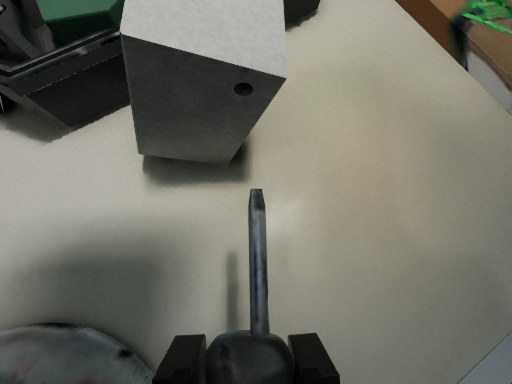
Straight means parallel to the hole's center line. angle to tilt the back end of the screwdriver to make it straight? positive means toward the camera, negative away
+3°
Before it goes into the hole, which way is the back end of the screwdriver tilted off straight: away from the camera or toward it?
The back end is tilted 3° away from the camera.
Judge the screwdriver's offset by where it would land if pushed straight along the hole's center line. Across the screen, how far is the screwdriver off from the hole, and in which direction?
3.7 mm to the right
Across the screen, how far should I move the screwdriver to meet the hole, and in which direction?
3.7 mm to the left
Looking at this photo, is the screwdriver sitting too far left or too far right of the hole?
It's sitting too far right.
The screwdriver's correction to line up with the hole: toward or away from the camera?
Toward
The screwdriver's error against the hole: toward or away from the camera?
Away
